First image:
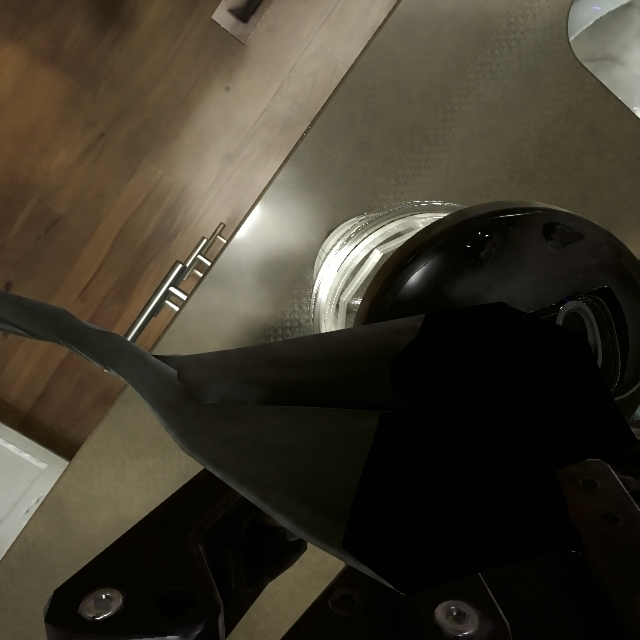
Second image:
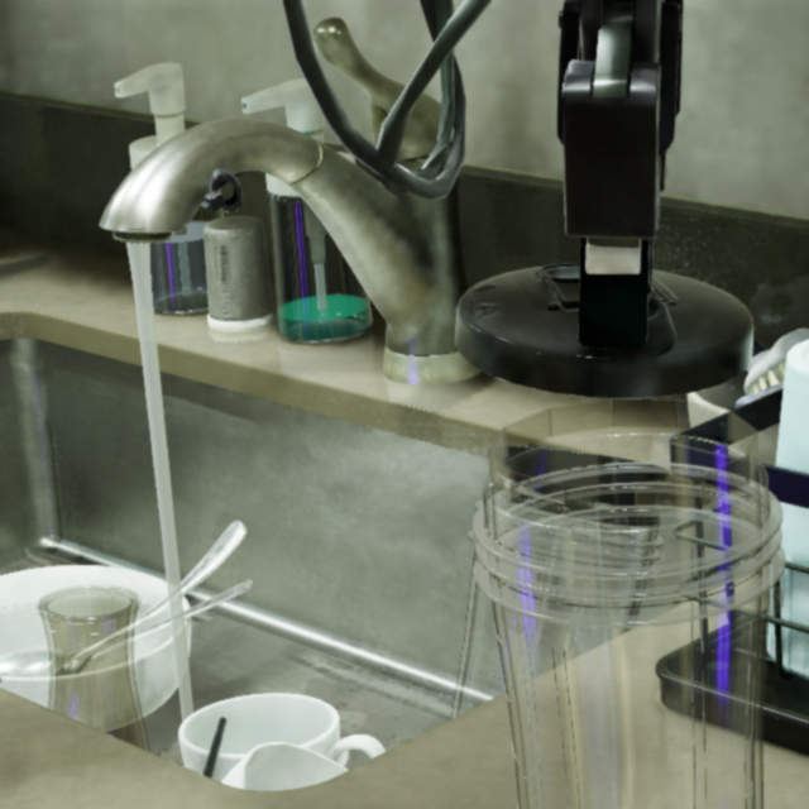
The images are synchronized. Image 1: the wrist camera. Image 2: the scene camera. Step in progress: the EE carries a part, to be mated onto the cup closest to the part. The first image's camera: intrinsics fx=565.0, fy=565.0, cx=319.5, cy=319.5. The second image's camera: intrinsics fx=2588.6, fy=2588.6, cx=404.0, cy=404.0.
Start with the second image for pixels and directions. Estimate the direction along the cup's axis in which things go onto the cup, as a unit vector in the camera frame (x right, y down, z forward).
[0.07, 0.95, 0.32]
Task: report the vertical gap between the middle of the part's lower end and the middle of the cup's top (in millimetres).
31.3 mm
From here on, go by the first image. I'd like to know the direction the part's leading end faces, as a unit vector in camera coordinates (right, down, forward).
[-0.07, -0.33, 0.94]
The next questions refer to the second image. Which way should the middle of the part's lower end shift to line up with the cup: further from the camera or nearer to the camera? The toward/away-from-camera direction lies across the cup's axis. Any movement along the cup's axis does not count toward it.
nearer
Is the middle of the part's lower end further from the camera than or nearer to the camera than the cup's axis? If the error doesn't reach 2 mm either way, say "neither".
further
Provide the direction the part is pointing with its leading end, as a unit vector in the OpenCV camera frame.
[-0.03, 0.93, 0.36]
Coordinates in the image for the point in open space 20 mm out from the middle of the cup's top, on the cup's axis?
[620, 383]
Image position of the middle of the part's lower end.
[602, 346]
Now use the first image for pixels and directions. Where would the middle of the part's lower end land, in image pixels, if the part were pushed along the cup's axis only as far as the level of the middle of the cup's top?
[463, 326]
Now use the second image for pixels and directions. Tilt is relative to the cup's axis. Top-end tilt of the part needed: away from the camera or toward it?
The top end needs tilting 2° away from the camera.
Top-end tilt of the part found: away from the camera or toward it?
The top end is tilted 2° toward the camera.
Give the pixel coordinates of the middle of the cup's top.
[622, 440]
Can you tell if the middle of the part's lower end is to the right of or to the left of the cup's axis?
left
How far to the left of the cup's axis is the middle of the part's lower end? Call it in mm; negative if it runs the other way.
5.0
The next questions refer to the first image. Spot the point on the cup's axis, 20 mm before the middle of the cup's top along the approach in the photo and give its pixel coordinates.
[468, 355]
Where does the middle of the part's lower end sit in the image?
[495, 348]
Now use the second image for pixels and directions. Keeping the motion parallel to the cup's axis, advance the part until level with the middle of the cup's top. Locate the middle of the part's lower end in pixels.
[607, 436]
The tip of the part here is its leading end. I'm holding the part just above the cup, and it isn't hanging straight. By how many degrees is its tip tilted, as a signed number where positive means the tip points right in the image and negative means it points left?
-6°
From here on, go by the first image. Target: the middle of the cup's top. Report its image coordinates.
[450, 340]
